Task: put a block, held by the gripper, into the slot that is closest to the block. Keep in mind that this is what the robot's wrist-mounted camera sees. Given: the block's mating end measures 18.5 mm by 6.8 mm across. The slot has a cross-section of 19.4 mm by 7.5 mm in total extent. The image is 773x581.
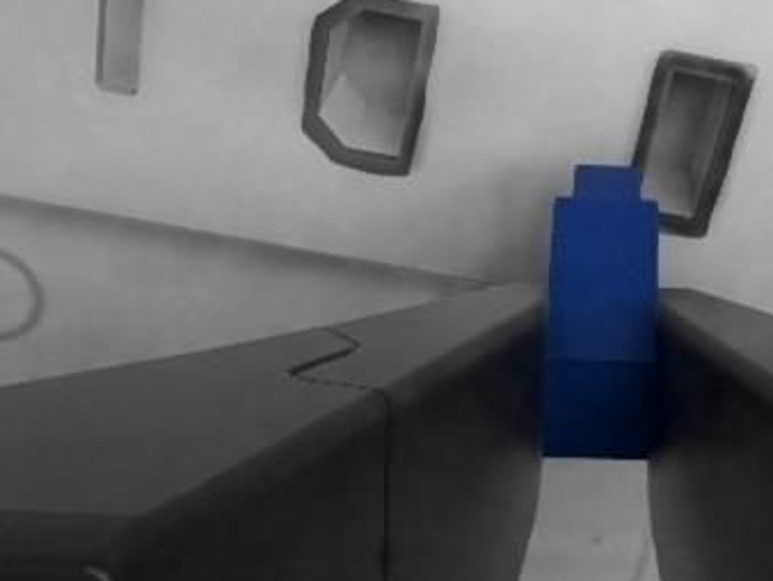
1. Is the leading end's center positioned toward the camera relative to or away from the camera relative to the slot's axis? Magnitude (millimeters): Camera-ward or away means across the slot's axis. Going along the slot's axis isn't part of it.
away, 4.8 mm

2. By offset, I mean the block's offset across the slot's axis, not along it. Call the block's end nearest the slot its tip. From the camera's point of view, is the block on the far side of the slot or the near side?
The far side

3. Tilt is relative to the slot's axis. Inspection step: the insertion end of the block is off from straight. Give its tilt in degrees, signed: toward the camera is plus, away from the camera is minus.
-6.1°

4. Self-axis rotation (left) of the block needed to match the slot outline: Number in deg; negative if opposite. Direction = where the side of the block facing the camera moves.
-10.4

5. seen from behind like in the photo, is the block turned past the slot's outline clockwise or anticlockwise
anticlockwise

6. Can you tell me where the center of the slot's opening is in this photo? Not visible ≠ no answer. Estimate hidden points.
(684, 148)

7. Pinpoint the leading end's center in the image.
(604, 243)

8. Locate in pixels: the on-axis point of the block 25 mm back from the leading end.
(598, 401)

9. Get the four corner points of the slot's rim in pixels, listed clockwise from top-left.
(672, 69), (737, 82), (694, 222), (633, 210)

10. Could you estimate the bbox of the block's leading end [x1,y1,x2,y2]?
[570, 164, 640, 319]

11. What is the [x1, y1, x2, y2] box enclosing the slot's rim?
[633, 69, 737, 222]

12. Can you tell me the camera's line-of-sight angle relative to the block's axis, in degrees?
30.9°

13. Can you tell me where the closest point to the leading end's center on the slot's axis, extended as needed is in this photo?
(689, 203)

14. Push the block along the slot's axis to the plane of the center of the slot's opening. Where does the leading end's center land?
(606, 185)

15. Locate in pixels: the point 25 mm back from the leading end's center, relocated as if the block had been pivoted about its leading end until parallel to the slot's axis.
(598, 426)

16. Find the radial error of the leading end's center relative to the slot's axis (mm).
10.4 mm

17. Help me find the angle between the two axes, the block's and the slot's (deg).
6.1°
